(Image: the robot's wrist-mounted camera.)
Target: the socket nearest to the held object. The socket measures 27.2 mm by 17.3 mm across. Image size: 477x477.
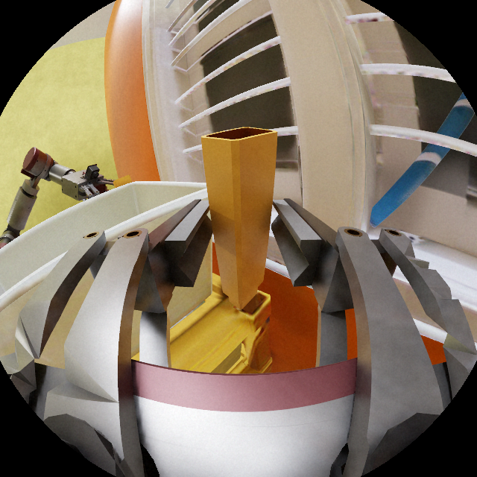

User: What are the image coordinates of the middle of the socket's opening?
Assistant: [251, 301]
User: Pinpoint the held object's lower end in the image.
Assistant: [243, 296]
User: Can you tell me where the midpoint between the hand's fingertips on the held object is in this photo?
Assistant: [242, 213]
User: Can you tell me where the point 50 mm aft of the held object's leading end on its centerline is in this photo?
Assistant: [243, 263]
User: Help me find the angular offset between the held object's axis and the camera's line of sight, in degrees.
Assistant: 30 deg
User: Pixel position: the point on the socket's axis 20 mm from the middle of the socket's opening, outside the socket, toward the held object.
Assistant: [249, 287]
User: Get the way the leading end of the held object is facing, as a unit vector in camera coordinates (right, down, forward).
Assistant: [0.02, 0.74, 0.67]
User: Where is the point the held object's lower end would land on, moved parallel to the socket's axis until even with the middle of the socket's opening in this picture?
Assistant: [245, 307]
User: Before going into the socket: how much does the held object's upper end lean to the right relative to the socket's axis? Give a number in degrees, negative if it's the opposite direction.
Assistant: +5
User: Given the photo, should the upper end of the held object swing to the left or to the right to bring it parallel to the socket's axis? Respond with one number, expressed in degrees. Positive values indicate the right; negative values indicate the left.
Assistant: -5
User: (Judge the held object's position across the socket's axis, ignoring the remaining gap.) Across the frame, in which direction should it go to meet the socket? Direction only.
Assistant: right
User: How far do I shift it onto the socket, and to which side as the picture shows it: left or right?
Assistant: 7.4 mm to the right
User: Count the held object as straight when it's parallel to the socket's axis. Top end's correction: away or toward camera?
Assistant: away
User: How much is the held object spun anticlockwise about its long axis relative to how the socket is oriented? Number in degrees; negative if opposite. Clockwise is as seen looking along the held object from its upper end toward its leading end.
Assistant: -1
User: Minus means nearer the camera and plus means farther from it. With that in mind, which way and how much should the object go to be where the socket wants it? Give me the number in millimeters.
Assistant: +6.5 mm
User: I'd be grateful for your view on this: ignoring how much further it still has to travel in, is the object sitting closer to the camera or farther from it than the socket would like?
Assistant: closer
